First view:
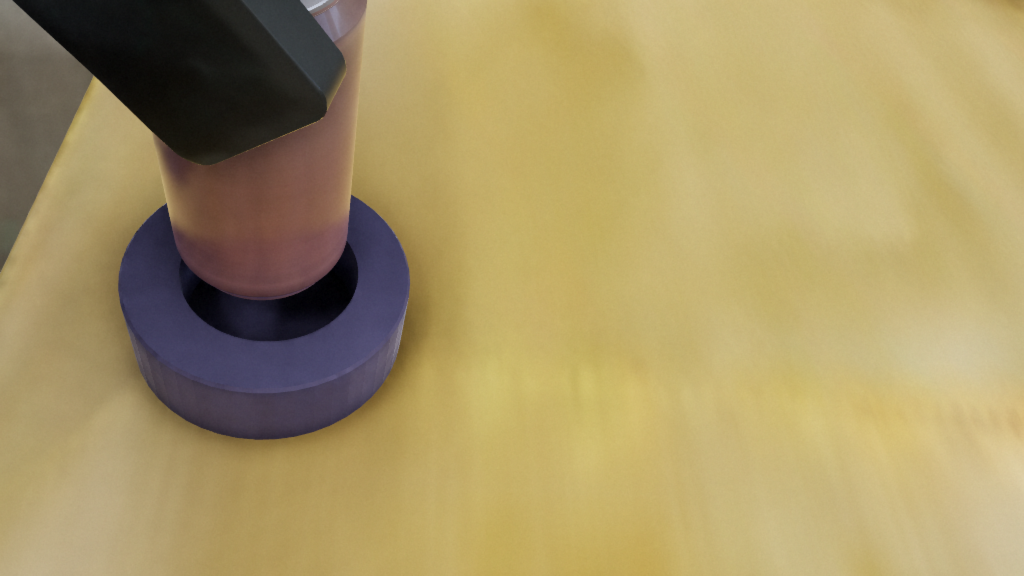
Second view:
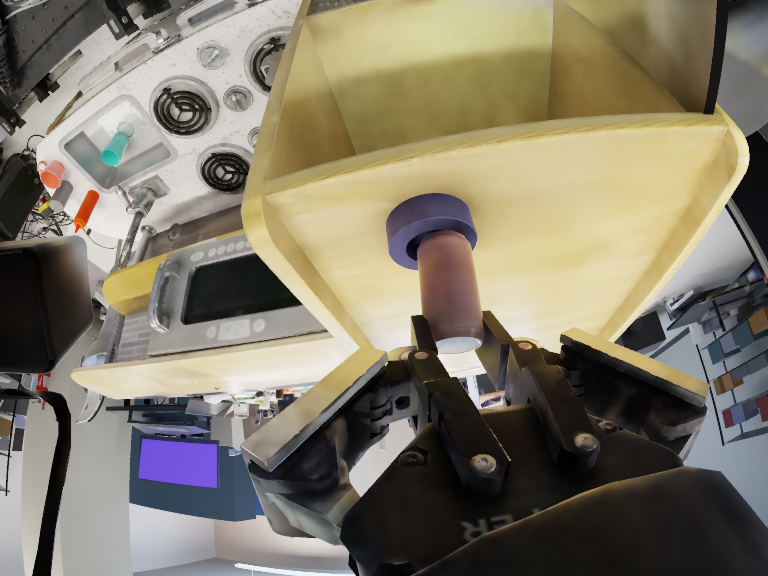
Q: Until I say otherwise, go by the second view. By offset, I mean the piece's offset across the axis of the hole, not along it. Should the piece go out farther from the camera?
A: Yes
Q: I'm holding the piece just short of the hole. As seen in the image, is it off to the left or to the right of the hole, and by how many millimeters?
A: To the right, 5.2 mm
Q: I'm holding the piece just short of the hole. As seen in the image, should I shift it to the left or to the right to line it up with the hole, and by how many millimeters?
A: To the left, 5.2 mm
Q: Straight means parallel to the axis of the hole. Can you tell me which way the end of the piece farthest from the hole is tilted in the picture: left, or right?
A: Left
